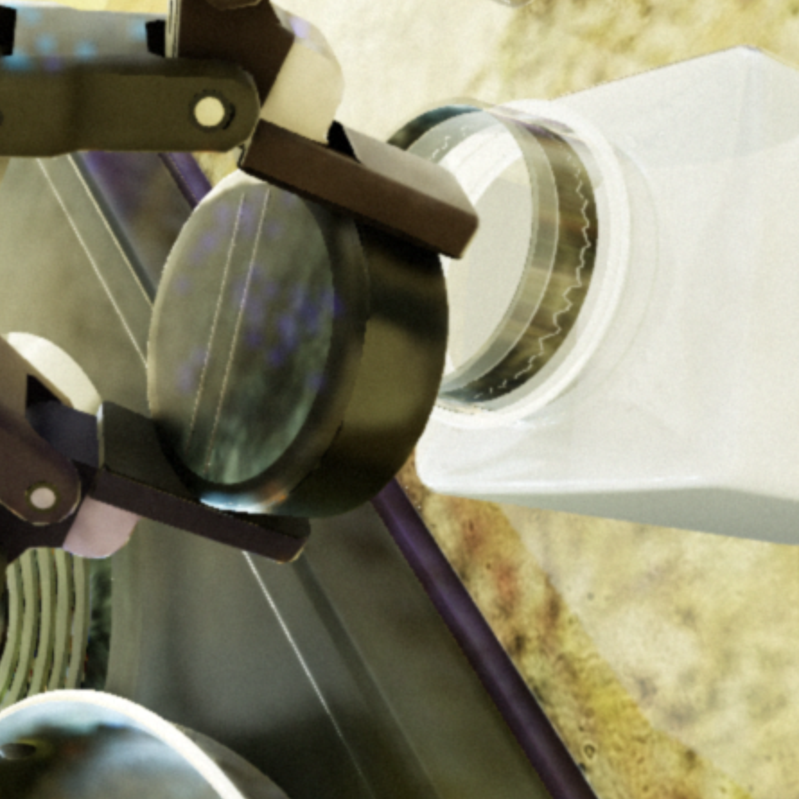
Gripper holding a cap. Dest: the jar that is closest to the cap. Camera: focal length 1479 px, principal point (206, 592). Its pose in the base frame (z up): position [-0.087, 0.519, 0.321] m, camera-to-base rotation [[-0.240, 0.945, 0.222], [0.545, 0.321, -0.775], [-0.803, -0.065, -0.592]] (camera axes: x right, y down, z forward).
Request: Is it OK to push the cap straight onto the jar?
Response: No. Shift the cap 20.0 mm toward the top of the picture and 2.2 mm to the near side. Then slide it straight on.
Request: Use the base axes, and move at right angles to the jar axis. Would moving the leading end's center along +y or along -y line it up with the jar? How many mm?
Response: +y, 2.0 mm
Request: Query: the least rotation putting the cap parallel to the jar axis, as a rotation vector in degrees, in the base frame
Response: [-1, -1, 0]
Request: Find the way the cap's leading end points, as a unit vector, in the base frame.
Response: [-0.02, 0.02, -1.00]
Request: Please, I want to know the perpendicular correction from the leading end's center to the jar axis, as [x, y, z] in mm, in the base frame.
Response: [-20.0, 2.0, 0.0]
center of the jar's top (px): (425, 247)
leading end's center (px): (332, 352)
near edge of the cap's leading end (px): (443, 386)
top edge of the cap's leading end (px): (373, 183)
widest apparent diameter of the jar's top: 306 px
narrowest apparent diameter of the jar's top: 198 px
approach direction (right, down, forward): [0.80, 0.06, 0.59]
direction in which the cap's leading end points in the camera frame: [0.82, 0.05, 0.57]
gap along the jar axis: 11.7 mm
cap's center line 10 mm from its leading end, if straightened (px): (285, 342)
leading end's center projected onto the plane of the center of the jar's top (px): (385, 363)
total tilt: 2°
